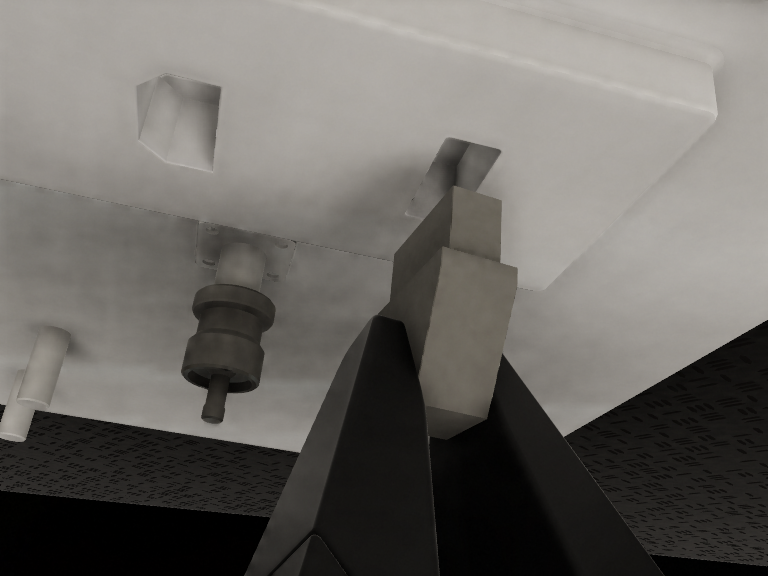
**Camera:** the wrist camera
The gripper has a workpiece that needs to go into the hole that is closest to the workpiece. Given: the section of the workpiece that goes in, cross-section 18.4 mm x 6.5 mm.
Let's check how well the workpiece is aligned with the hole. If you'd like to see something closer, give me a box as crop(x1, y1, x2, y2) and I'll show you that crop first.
crop(210, 0, 680, 470)
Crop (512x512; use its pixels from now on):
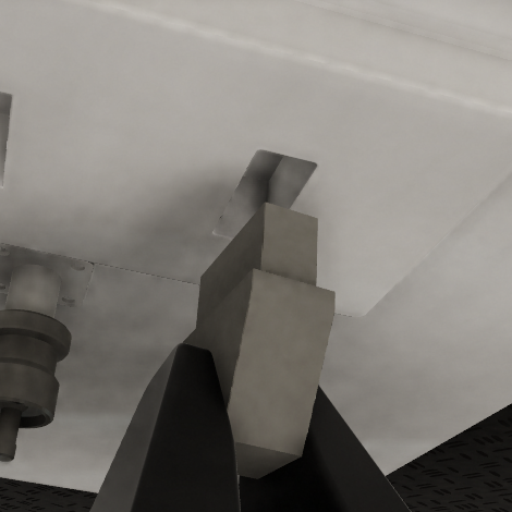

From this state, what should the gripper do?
Roll the workpiece 7 degrees counterclockwise, as seen from its back end. Shift the workpiece 3.4 mm away from the camera. Then guide it straight in.

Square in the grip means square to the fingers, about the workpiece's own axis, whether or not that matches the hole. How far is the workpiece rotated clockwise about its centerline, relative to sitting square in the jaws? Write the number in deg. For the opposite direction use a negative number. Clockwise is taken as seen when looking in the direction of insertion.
-1

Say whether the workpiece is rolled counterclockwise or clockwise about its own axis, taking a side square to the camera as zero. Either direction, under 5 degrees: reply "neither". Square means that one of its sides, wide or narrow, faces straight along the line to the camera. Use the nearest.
clockwise

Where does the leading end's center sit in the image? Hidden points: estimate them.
[255, 249]

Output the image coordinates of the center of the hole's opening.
[261, 202]

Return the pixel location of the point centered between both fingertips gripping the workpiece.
[239, 376]

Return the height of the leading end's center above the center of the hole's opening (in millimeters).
9.2

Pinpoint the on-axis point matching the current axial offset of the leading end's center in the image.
[257, 264]

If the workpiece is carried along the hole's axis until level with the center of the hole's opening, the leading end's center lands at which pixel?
[259, 185]
